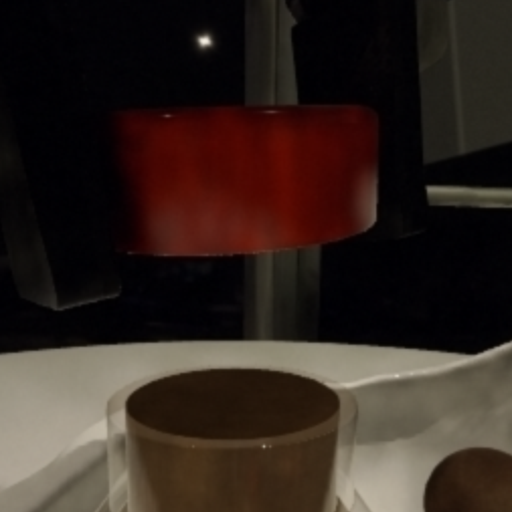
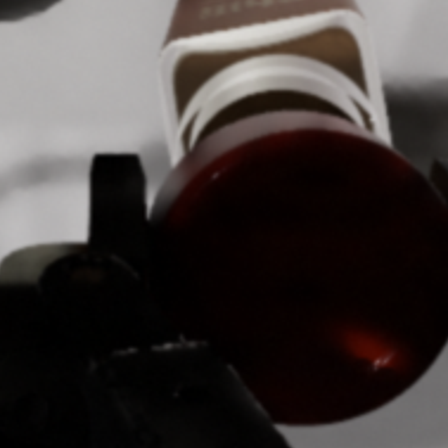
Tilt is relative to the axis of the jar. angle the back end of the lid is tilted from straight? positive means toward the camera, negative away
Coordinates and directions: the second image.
+6°
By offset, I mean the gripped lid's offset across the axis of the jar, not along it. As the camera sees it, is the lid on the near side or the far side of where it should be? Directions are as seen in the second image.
the far side
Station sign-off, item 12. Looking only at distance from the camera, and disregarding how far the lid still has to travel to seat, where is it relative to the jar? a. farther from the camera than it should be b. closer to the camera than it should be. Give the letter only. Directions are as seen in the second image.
a
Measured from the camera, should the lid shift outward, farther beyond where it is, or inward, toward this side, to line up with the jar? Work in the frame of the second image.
Inward
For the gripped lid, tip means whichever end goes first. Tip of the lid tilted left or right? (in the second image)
Left
